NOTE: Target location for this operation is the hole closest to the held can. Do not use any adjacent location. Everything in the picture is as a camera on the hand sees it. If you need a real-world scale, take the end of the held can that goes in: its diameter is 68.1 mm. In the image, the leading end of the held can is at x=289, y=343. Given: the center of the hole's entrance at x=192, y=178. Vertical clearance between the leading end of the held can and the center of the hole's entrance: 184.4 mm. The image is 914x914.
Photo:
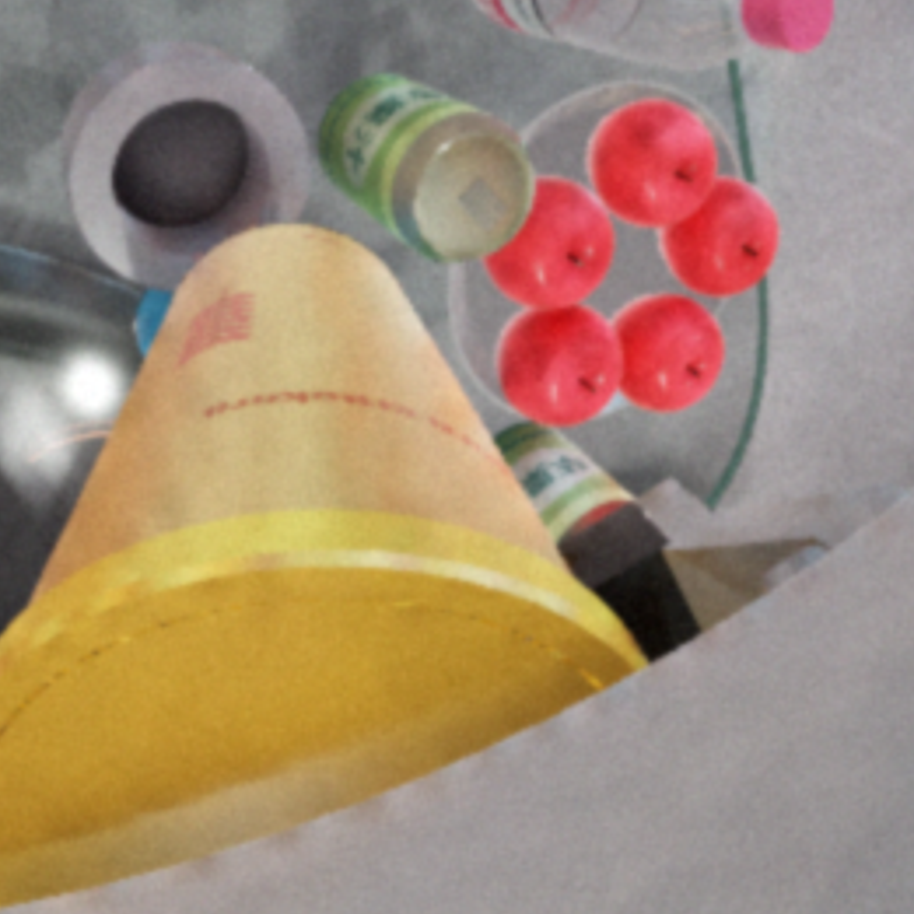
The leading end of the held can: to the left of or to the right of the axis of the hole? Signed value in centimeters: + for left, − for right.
+1.12
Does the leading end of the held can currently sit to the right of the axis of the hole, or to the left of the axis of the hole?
left
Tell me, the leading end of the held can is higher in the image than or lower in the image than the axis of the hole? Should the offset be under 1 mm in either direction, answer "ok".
higher
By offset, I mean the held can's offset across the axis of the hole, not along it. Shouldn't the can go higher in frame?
No
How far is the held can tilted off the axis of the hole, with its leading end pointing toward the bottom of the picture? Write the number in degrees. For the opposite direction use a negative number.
+10.2
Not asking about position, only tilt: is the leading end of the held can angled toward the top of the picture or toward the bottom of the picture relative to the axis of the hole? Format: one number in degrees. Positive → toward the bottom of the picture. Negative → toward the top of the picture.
+10.2
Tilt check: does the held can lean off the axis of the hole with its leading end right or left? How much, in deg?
16.0° right
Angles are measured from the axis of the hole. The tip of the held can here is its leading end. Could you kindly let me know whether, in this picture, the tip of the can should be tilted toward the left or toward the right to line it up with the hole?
The tip should be tilted toward the left.
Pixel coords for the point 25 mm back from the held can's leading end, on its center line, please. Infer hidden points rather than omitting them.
x=290, y=368
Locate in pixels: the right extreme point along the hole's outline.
x=270, y=173
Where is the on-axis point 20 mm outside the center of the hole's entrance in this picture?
x=201, y=190
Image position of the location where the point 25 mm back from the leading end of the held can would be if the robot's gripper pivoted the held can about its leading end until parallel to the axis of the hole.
x=317, y=383
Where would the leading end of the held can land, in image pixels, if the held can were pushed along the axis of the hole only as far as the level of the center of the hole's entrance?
x=167, y=171
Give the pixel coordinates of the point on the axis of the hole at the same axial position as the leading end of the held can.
x=327, y=351
